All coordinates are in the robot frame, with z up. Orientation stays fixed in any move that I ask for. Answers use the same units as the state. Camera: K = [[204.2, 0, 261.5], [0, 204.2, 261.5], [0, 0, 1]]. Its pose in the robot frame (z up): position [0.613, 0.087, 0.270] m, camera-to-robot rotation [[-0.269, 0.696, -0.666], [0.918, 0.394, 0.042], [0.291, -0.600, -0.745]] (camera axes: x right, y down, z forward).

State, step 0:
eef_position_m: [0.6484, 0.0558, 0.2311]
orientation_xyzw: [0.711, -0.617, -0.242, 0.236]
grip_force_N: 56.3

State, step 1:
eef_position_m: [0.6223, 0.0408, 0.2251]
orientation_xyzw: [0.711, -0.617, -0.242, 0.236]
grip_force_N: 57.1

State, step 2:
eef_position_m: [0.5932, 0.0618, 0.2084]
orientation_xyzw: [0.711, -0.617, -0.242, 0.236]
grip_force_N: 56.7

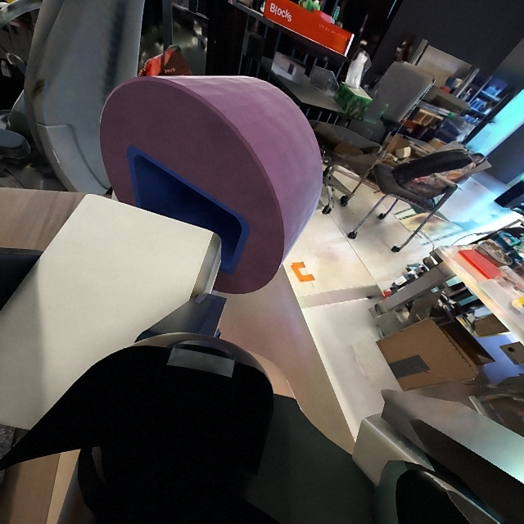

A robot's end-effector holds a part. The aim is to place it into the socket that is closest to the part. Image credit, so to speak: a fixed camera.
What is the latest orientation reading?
[0.711, -0.617, -0.242, 0.236]
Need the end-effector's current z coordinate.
0.2084
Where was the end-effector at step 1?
[0.6223, 0.0408, 0.2251]
